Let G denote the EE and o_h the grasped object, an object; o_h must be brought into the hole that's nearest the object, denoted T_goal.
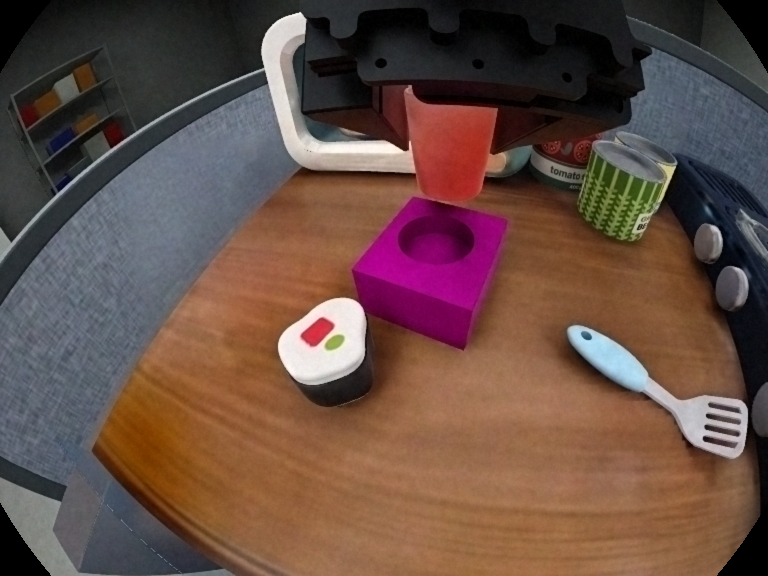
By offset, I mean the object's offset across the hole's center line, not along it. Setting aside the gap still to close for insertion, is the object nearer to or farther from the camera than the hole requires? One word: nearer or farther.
farther
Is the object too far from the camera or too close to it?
Too far from the camera, by 26.5 mm.
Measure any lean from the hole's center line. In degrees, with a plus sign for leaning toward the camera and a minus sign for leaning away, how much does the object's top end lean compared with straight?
-2°
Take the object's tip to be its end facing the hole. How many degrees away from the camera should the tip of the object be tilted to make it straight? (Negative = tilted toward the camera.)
2°
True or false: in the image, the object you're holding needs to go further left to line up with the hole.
True
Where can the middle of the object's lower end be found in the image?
[449, 188]
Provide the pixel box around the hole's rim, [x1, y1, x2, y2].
[397, 215, 474, 264]
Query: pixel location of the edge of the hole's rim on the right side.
[474, 239]
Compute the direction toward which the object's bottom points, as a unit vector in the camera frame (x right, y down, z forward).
[0.09, 0.69, 0.72]
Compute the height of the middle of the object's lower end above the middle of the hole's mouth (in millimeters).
12.3
